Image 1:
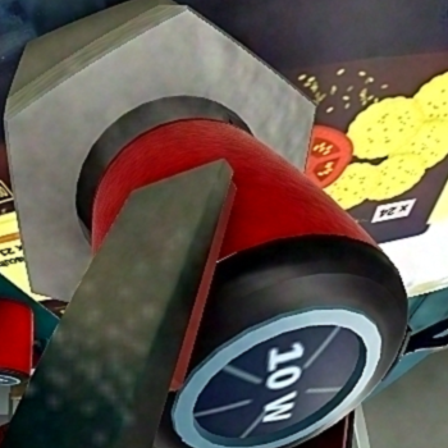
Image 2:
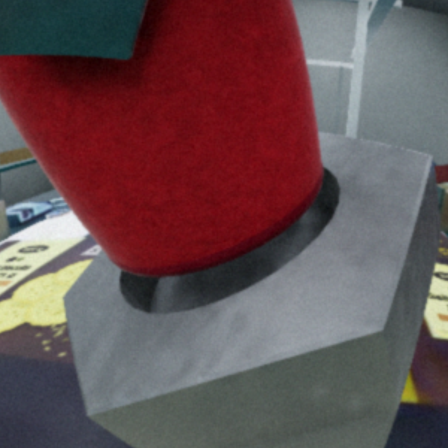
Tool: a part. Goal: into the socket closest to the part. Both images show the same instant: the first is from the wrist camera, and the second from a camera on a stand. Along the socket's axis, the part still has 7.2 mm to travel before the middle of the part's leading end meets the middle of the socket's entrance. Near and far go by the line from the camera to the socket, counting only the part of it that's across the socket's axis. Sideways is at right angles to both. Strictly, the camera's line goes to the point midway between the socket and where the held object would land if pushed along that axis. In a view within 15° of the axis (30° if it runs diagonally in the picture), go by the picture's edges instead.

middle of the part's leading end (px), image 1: (189, 210)
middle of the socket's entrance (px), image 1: (176, 193)
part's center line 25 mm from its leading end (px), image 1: (207, 244)
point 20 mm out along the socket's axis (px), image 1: (195, 217)
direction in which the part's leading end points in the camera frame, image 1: [-0.27, -0.53, 0.80]
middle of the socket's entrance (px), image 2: (219, 221)
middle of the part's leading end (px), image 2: (209, 197)
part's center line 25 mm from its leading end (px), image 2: (181, 131)
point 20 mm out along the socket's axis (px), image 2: (191, 170)
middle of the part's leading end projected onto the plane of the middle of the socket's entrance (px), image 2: (218, 214)
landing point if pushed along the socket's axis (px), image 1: (182, 202)
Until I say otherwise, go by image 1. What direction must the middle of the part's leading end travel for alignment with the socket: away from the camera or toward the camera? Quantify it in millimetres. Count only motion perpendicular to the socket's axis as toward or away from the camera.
5 mm toward
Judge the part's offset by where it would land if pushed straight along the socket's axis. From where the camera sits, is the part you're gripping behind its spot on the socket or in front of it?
Behind
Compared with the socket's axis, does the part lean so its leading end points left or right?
right
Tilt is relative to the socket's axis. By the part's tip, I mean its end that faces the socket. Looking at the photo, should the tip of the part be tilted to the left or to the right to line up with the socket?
To the left.
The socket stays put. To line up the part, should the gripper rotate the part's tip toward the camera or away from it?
Rotate the tip 5° toward the camera.
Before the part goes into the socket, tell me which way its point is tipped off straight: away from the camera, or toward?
Away
